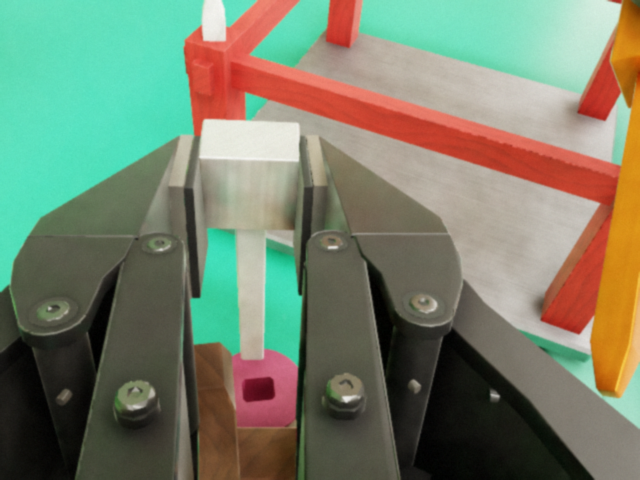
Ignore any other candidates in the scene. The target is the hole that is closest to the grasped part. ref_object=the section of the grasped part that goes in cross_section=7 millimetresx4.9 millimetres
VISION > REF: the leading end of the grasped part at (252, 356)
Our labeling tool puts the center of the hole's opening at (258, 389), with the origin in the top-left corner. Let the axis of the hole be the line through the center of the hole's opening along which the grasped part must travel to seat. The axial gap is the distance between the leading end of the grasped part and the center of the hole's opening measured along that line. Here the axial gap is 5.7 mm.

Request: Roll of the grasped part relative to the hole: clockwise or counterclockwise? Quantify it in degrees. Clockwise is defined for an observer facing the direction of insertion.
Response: clockwise, 6°

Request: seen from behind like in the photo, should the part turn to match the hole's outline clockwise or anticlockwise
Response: anticlockwise

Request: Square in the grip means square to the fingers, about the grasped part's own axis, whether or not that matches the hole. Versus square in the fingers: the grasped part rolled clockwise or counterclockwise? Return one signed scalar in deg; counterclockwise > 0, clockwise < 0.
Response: -2

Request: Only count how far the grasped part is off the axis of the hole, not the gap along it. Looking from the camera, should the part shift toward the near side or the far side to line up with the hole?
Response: Near side

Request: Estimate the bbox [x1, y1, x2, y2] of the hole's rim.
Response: [241, 376, 275, 402]

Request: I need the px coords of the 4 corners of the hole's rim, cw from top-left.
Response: (241, 379), (273, 376), (275, 399), (243, 402)

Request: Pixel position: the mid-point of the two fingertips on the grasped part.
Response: (250, 193)

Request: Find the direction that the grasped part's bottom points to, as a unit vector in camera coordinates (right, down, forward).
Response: [-0.08, 0.66, 0.75]

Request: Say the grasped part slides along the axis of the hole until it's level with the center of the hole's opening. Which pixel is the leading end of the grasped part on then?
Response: (252, 365)

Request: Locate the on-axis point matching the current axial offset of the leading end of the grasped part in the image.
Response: (258, 380)
